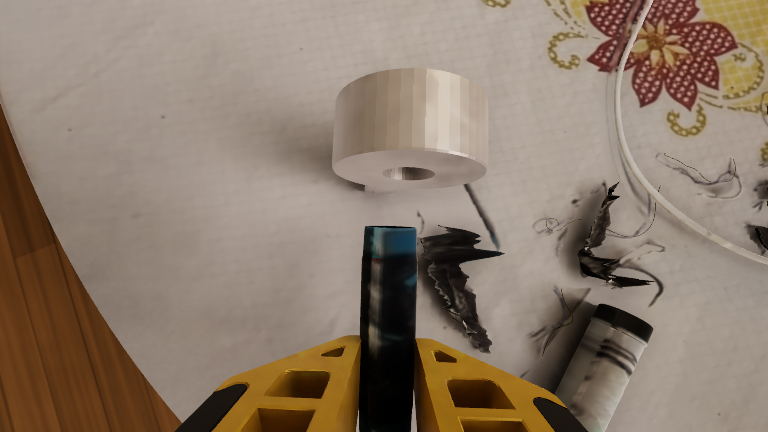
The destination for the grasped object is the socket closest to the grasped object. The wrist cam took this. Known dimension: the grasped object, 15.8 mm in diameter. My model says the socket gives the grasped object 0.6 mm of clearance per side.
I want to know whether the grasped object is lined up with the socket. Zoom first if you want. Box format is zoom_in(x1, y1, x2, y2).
zoom_in(210, 32, 610, 432)
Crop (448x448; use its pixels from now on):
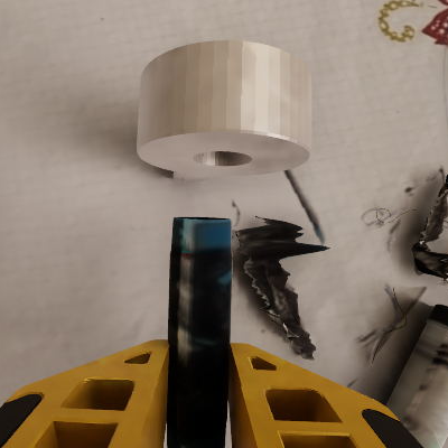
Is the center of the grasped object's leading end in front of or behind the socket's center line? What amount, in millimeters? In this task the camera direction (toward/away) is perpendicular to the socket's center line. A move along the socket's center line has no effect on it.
in front, 10.5 mm
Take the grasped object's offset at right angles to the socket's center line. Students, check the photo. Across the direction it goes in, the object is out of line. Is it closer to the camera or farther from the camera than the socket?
Closer
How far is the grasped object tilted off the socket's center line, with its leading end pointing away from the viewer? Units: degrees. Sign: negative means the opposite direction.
-7
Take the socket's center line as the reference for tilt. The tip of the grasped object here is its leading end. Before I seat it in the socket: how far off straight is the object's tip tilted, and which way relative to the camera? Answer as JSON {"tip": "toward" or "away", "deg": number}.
{"tip": "toward", "deg": 7}
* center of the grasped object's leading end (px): (202, 218)
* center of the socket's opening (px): (222, 159)
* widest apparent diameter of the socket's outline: 59 px
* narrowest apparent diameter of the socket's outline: 15 px
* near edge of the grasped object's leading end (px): (201, 219)
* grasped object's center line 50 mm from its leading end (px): (196, 414)
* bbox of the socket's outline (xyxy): [192, 151, 251, 166]
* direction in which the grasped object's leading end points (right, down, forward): [0.03, -1.00, -0.01]
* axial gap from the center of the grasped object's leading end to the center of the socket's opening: 18.0 mm
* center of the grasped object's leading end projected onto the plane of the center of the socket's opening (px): (204, 148)
